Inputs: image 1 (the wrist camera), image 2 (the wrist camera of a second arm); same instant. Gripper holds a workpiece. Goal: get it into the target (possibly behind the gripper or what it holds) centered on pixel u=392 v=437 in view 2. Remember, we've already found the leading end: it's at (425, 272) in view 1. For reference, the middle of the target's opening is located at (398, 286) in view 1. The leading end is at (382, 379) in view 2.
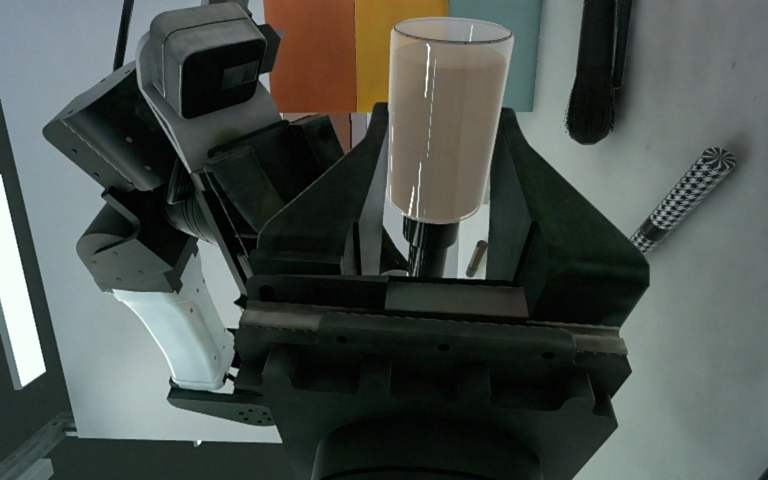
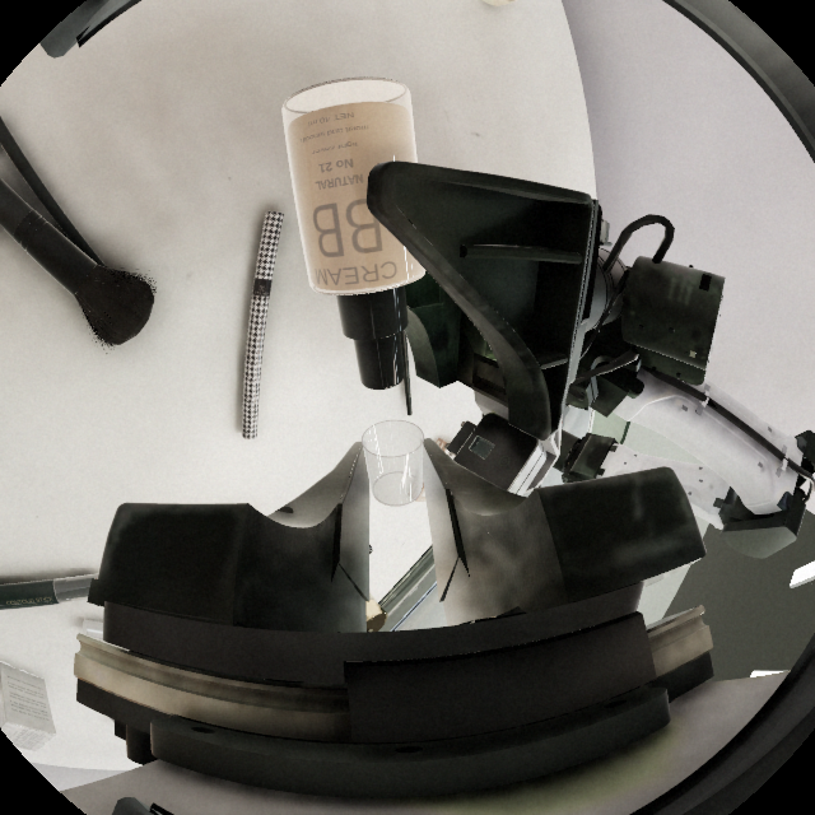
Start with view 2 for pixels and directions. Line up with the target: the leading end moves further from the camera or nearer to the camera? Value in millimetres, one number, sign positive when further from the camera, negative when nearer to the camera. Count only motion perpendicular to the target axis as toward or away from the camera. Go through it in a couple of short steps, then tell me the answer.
View 2: leading end at (382, 379), target at (392, 437)
View 1: leading end at (425, 272), target at (398, 286)
Let g be the gap along the axis, d the offset away from view 2's camera, and s the offset to the right in view 2
s ≈ -1.8 mm
In view 2 it looks 21.0 mm out along the axis: 0.81 g + 0.59 d + 0.01 s = 21.0
In view 1 it looks 7.0 mm out along the axis: 0.69 g - 0.42 d - 0.59 s = 7.0
Solving: g = 16.5 mm, d = 13.0 mm
Final answer: -13.0
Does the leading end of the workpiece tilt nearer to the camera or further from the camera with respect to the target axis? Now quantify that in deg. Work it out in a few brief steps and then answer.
If it were straight, the workpiece would be seen about 63° from end-on
It's seen about 60° from end-on
Its rear end leans 63 - 60 = 3° nearer to the camera, so its leading end points further from the camera
Final answer: Further, 3 degrees
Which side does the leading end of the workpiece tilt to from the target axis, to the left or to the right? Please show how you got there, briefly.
Leading end at (382, 379)
50 mm back along its center line: (363, 241)
If it were straight, that would be at (372, 239)
The difference has a component of 8.9 px to the left
At about 3.21 px/mm, that's 8.9 / 3.21 = 2.8 mm
Its rear end leans asin(2.8 / 50) = 3° that way, so its leading end points to the right
Final answer: Right
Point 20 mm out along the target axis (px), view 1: (400, 255)
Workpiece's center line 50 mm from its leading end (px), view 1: (437, 169)
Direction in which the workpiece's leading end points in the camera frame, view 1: [-0.03, 0.80, 0.59]
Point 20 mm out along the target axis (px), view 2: (388, 387)
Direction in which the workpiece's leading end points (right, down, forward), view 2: [0.09, 0.82, 0.57]
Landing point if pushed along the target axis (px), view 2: (386, 417)
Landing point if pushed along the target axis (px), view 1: (422, 298)
